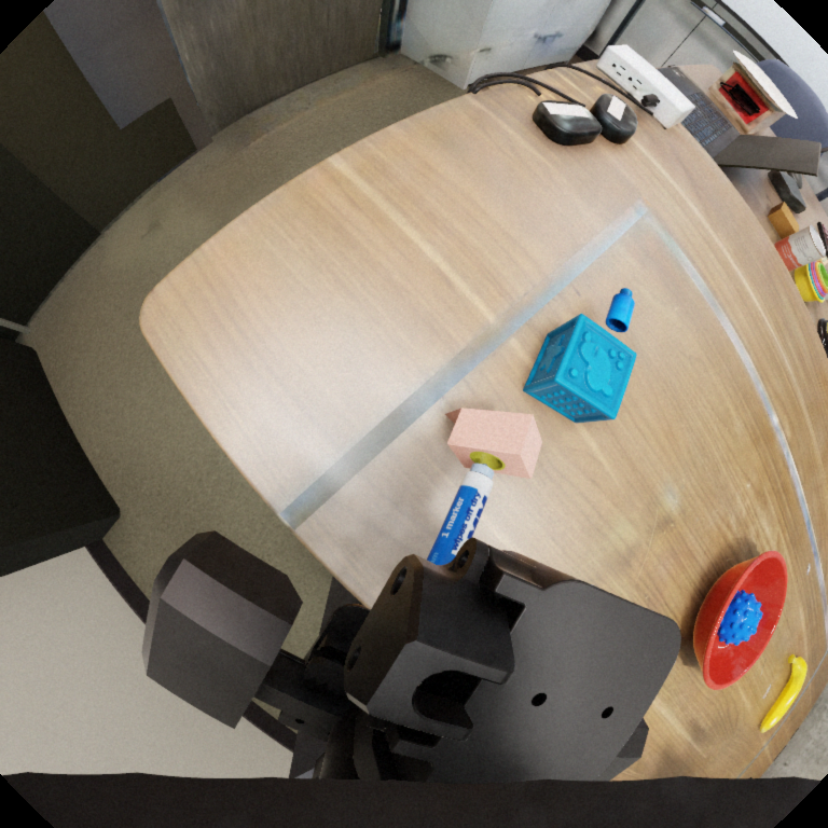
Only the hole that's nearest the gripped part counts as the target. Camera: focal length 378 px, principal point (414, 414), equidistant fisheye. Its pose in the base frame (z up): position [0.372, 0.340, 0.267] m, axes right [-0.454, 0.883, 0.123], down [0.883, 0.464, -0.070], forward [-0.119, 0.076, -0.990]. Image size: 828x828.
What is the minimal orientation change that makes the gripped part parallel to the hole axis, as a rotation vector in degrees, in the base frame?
[-1, 0, 2]

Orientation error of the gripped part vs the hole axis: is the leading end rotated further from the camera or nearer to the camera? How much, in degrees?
Further, 1°

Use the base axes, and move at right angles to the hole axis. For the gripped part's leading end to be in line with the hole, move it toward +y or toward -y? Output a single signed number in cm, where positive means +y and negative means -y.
0.12

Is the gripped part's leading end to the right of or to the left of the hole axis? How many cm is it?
Left, 0.06 cm

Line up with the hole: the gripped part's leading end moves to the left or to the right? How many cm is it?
Right, 0.06 cm

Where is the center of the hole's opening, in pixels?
(487, 461)

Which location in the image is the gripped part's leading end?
(485, 463)

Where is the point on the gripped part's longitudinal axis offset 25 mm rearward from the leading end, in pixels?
(468, 503)

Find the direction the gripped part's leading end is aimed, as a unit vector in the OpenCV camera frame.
[0.42, -0.80, 0.43]

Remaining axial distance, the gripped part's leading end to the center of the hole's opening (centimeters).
0.28 cm

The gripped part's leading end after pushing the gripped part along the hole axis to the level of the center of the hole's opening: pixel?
(486, 459)
